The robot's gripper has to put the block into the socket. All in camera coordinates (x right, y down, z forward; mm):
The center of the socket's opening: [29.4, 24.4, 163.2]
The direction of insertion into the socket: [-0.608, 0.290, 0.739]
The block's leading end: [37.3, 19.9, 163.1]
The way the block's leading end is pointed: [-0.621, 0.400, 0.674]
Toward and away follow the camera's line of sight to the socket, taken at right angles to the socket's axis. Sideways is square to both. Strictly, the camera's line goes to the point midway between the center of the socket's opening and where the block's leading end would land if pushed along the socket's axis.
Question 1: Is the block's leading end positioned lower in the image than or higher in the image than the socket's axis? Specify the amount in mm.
2.4 mm higher
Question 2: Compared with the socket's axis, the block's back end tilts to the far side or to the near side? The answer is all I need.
far side
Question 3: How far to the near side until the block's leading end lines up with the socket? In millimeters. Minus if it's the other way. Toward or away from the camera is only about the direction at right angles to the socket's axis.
6.2
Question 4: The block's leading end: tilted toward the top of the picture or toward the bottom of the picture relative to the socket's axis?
down
